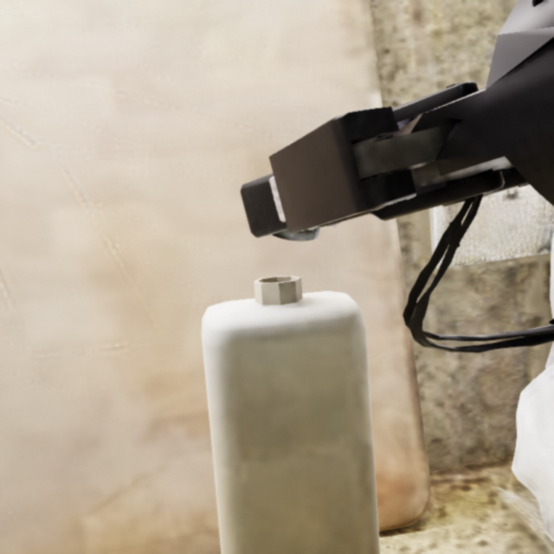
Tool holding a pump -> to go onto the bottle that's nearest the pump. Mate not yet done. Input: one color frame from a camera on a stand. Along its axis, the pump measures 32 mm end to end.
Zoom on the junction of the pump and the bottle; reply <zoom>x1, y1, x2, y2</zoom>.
<zoom>200, 180, 360, 340</zoom>
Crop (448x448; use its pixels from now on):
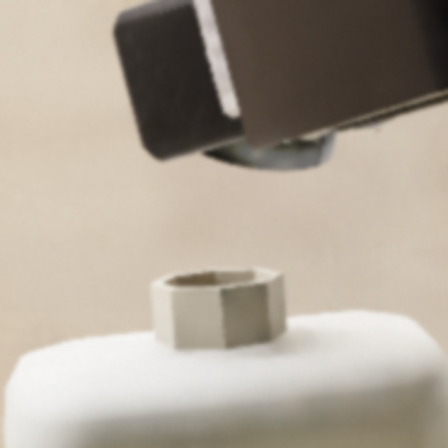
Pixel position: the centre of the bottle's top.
(216, 278)
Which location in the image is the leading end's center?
(254, 141)
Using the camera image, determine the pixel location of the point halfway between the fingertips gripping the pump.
(223, 80)
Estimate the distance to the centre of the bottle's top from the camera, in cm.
34.9 cm
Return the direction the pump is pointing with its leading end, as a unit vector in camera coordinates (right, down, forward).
[-0.16, 0.92, 0.35]
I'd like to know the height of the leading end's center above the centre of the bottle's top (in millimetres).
20 mm
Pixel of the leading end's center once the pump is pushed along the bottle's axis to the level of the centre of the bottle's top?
(264, 280)
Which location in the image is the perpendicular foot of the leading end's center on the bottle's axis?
(206, 142)
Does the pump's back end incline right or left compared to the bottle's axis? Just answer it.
right
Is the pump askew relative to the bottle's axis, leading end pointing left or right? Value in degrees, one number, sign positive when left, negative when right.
+13
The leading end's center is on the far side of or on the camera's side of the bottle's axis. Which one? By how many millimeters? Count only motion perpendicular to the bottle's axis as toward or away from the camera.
Hard to tell from this view: somewhere between 14 mm to the camera's side and 4 mm to the camera's side. I'd look again from closer, or from another side.
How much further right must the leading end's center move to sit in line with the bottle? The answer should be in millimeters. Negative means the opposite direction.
-7
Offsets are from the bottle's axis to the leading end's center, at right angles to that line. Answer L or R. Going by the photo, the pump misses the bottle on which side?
R
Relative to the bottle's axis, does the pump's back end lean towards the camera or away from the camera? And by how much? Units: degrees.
towards, 13 degrees
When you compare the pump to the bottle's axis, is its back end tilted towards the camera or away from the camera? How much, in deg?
towards, 13 degrees
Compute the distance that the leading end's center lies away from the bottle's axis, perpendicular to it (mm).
9 mm
